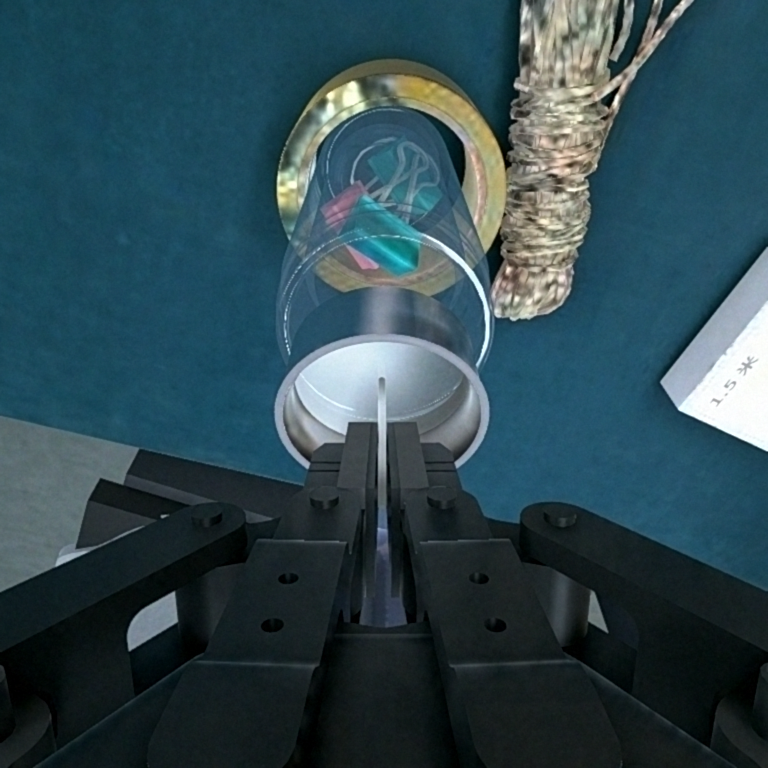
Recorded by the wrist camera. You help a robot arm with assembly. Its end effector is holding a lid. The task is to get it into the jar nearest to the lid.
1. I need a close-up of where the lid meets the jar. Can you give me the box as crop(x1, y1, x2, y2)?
crop(120, 160, 560, 600)
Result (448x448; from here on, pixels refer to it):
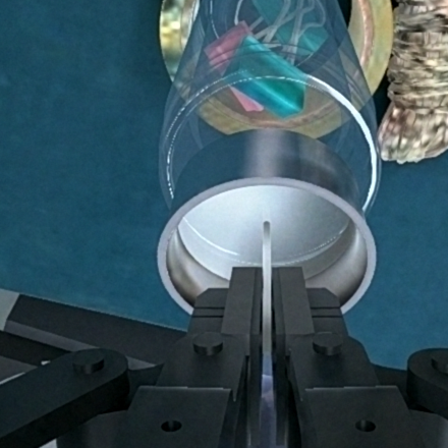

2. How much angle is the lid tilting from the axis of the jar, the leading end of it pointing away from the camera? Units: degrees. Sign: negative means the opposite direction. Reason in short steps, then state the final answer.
If it were straight, the lid would be seen about 29° from end-on
It's seen about 39° from end-on
Its rear end leans 39 - 29 = 10° away from the camera, so its leading end points toward the camera
=> -10

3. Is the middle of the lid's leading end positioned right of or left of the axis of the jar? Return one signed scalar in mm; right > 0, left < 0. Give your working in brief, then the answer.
Leading end at (266, 206), jar at (270, 175)
Gap along the axis ≈ 16.6 mm
Pushed straight in, it lands at (266, 177)
Its miss has a component of 3.4 px left
Scale that way ≈ 3.63 px/mm
Offset = 3.4 / 3.63 = 0.9 mm
=> -0.9

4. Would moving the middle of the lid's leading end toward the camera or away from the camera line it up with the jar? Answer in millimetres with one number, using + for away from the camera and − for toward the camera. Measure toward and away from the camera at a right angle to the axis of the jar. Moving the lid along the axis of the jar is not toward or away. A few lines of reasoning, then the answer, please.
Leading end at (266, 206), jar at (270, 175)
Gap along the axis ≈ 16.6 mm
Pushed straight in, it lands at (266, 177)
Its miss has a component of 1.6 px away from the camera
Scale that way ≈ 3.26 px/mm
Offset = 1.6 / 3.26 = 0.5 mm
=> -0.5
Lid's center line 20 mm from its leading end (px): (266, 260)
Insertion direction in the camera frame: [0.00, -0.51, 0.86]
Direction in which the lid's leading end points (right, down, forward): [0.00, -0.66, 0.75]
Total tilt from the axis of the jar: 11 deg
